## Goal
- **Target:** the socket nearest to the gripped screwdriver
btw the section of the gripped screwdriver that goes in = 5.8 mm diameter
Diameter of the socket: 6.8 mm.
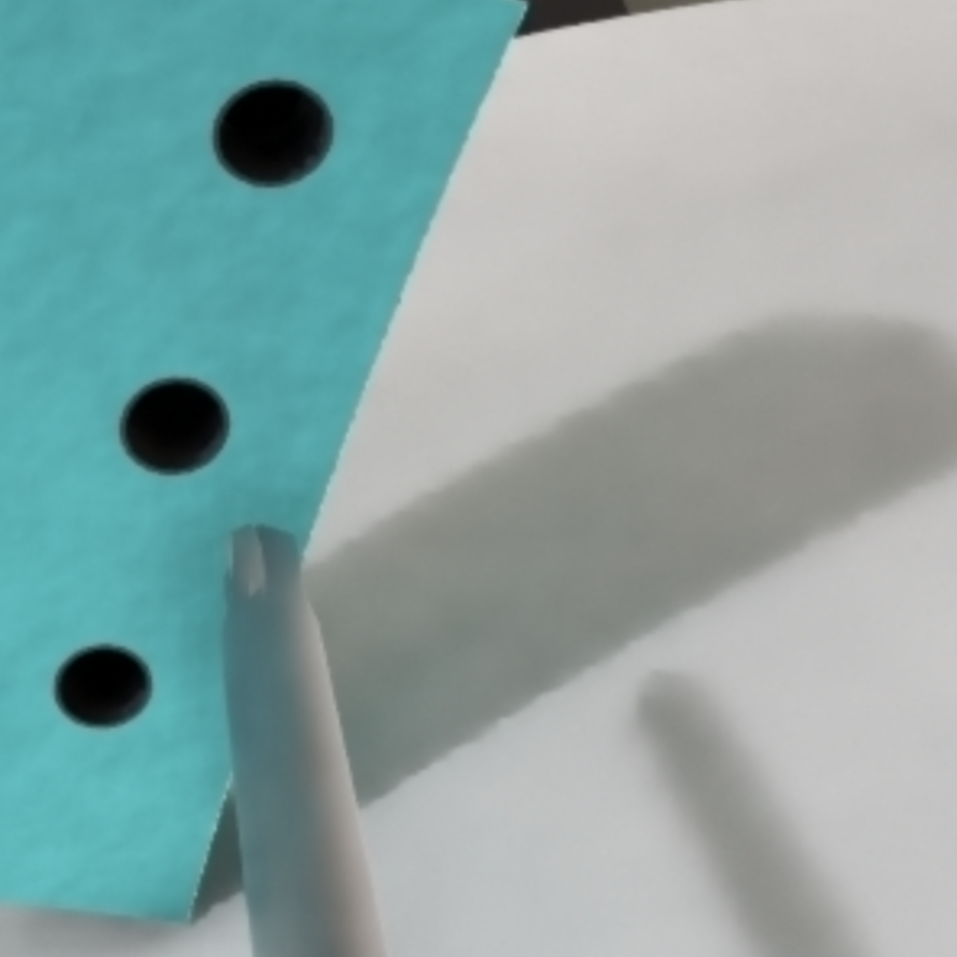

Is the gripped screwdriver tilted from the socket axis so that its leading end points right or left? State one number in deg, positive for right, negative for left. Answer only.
0
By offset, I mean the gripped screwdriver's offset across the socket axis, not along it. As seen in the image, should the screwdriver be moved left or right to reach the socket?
Left
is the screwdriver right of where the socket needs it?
yes
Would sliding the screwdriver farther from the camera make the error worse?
Yes
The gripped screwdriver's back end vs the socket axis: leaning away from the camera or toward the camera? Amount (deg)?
Toward, 1°
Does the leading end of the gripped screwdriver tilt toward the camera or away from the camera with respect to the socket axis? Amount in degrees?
Away, 1°
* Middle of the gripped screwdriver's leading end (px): (254, 531)
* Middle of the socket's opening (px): (174, 426)
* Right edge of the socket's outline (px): (224, 420)
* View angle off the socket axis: 20°
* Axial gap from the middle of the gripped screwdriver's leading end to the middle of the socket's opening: 8 mm
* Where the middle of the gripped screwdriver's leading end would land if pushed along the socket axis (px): (248, 487)
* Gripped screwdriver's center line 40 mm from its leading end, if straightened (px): (308, 887)
